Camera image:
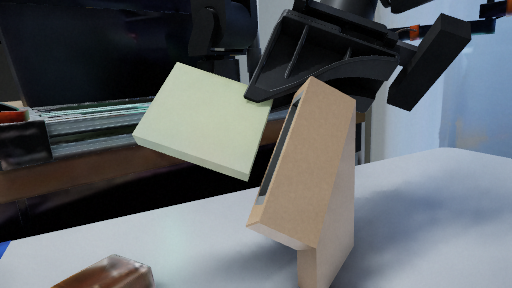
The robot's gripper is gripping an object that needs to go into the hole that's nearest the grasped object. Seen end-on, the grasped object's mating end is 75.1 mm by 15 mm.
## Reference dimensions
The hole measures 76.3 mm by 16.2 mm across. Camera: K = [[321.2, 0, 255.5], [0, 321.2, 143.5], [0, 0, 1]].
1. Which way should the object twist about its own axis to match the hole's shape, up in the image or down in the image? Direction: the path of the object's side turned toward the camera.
down
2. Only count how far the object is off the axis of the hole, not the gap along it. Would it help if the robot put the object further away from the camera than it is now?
No
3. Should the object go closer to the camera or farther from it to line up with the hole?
Closer
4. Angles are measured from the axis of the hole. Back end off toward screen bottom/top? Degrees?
Toward screen bottom, 11°
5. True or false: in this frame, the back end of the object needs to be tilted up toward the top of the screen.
True
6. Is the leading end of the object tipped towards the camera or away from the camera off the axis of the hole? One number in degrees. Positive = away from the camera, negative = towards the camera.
-12
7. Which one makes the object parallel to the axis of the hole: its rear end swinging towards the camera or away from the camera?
towards
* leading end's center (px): (261, 135)
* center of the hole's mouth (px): (280, 144)
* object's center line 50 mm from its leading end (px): (194, 116)
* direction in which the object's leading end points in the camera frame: [0.96, 0.27, -0.06]
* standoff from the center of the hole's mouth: 11.2 mm
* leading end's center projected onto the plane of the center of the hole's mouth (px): (275, 141)
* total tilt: 16 deg
